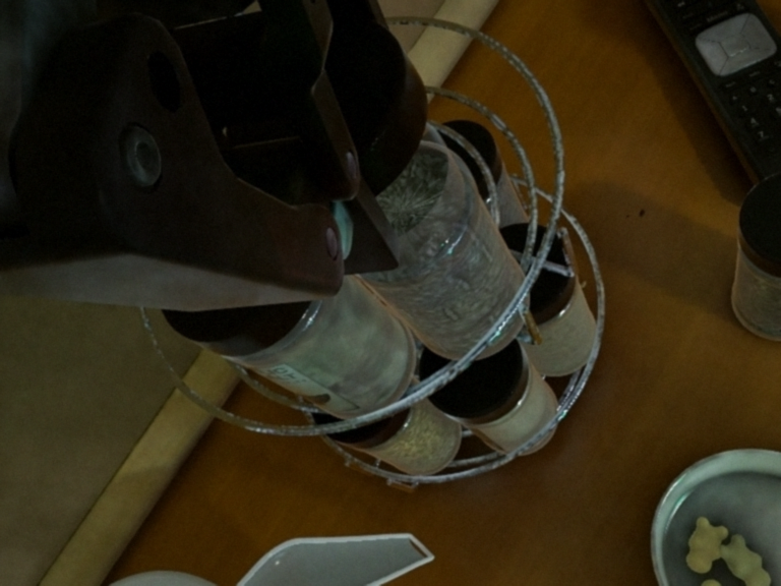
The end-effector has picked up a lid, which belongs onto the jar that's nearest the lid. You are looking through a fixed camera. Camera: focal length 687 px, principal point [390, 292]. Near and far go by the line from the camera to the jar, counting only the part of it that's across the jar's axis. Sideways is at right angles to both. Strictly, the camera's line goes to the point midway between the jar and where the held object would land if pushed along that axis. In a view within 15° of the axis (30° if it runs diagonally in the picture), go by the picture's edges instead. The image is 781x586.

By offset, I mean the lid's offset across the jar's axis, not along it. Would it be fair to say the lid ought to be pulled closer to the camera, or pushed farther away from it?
pushed
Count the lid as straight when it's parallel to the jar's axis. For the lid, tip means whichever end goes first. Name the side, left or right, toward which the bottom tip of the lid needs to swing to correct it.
left
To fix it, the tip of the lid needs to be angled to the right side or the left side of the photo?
It needs to be angled to the left side.
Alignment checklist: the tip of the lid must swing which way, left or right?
left
